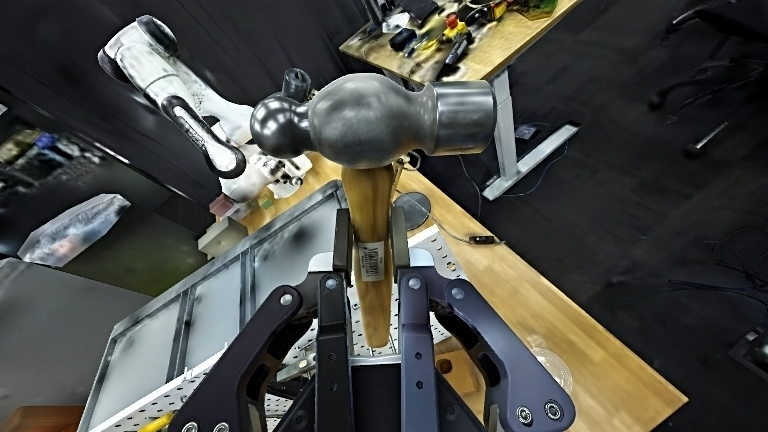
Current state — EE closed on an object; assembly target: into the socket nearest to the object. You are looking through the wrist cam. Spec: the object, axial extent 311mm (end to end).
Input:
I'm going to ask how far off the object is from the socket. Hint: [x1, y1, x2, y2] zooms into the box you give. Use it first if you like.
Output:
[270, 202, 500, 432]
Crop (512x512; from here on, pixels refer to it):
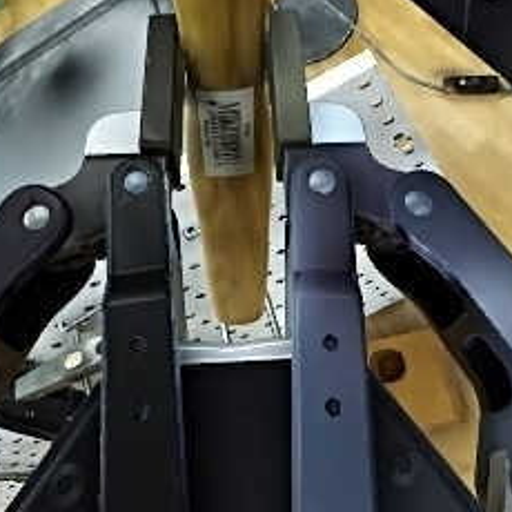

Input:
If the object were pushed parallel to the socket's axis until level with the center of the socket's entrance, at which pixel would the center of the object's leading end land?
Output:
(392, 365)

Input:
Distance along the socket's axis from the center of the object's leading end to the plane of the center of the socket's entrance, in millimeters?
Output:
Unclear at this size: about 281 to 348 mm. A closer look would help.

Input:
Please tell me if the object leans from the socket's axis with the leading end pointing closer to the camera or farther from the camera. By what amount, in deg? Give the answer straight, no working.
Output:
22.9° farther

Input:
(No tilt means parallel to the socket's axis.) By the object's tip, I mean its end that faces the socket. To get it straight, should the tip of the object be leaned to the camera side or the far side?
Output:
Lean it 22.9° to the camera side.

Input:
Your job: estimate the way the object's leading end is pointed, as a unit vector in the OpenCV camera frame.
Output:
[0.00, 0.63, 0.78]

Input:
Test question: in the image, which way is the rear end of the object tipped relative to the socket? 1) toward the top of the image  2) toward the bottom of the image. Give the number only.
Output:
1

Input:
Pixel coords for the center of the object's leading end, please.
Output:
(239, 304)

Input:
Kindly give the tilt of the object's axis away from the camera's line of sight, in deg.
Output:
14.5

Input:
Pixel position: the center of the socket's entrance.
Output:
(386, 365)
